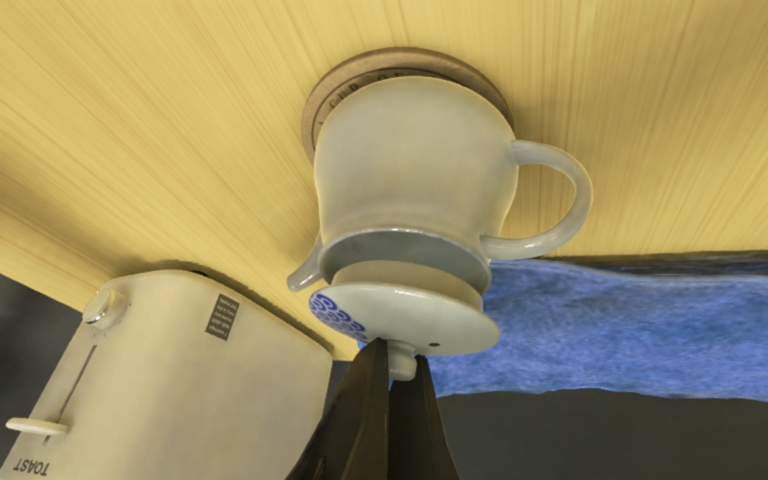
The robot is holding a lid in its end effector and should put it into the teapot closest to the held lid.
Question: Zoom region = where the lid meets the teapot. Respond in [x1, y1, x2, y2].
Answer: [220, 110, 560, 450]
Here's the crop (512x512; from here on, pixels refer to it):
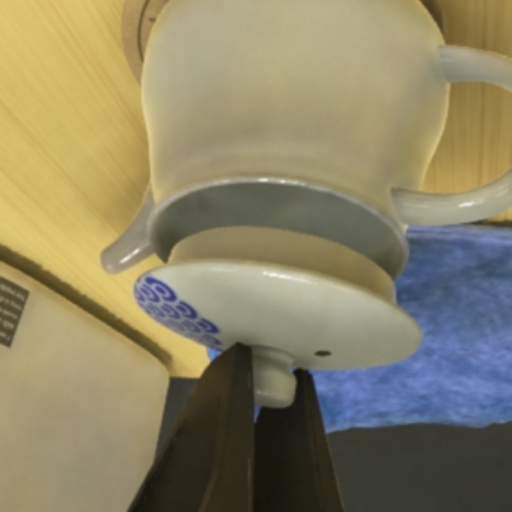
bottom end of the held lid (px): (281, 276)
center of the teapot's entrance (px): (275, 254)
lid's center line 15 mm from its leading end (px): (270, 339)
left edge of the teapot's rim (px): (154, 240)
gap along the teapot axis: 6.6 mm
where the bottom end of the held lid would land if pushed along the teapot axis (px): (283, 250)
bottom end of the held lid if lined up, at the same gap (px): (272, 279)
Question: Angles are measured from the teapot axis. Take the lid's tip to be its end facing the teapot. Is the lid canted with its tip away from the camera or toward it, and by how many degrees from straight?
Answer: Tip toward the camera, 4°
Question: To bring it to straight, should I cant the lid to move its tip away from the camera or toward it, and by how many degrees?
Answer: Tip away from the camera, 4°
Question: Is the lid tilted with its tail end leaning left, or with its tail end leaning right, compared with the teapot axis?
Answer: left
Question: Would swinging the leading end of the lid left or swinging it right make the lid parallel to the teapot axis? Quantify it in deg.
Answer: 3° left
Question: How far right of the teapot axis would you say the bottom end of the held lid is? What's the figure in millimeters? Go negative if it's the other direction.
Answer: 2.0
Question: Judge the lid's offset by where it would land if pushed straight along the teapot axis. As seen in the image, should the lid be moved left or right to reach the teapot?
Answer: Left
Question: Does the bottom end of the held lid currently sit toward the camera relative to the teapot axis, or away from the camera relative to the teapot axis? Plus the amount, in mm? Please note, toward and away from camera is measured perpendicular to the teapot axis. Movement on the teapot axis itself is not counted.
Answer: 2.1 mm toward
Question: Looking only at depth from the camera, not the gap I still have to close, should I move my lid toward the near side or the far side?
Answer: Toward the far side.
